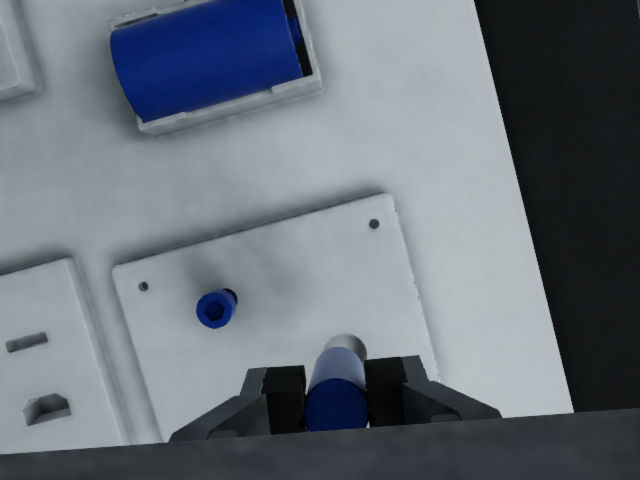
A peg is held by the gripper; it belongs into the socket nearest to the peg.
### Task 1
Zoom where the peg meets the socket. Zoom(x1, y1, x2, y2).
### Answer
zoom(210, 260, 430, 480)
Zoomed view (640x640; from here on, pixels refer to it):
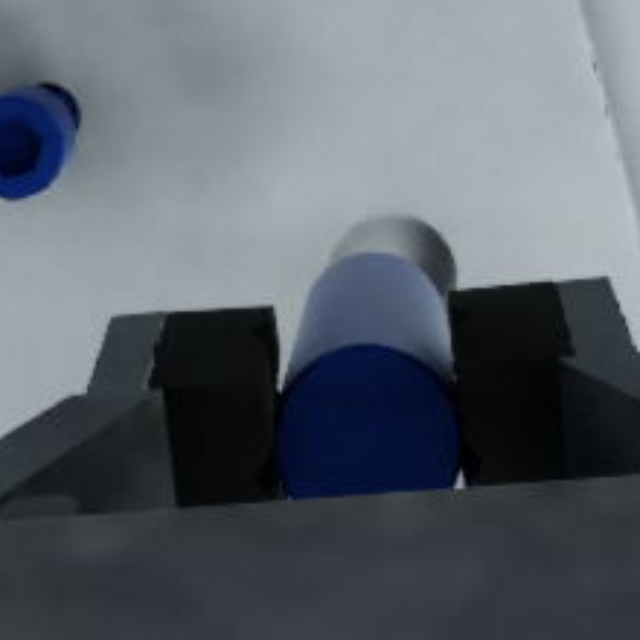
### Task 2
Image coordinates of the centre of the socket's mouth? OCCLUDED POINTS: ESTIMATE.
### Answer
(390, 278)
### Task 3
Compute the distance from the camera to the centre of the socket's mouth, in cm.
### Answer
21.5 cm
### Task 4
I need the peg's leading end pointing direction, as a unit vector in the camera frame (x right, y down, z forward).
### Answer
[0.04, 0.03, 1.00]
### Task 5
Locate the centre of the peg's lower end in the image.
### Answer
(373, 322)
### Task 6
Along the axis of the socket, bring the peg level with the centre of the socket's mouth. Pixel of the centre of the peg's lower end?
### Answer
(373, 254)
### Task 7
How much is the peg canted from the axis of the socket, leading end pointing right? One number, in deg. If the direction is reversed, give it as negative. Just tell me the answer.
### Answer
0
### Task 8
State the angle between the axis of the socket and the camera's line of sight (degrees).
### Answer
17 degrees
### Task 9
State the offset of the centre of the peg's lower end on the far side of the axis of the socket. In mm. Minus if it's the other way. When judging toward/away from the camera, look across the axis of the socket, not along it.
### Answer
-3.2
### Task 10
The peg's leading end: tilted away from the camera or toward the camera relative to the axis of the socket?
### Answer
Away
